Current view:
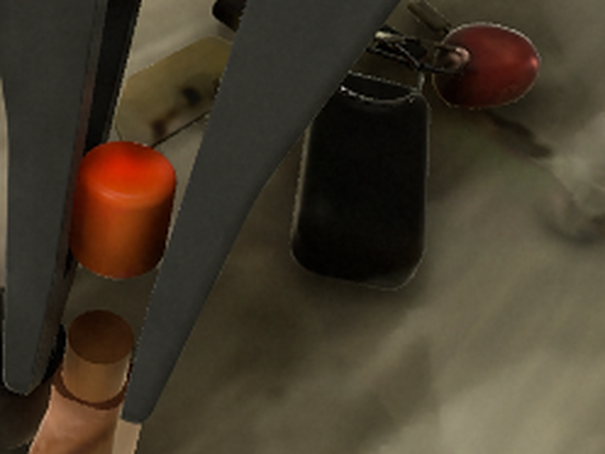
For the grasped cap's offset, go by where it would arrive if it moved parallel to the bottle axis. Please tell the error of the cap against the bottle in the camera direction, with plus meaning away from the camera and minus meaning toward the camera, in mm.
+2 mm

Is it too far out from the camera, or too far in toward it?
Too far out from the camera, 2 mm.

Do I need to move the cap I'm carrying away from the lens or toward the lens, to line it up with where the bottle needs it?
I need to move it toward the lens.

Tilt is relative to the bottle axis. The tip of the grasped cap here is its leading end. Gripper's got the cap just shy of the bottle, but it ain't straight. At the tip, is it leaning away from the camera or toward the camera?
Toward

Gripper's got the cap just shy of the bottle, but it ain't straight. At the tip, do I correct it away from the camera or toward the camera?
Away

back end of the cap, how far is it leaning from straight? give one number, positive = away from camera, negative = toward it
+4°
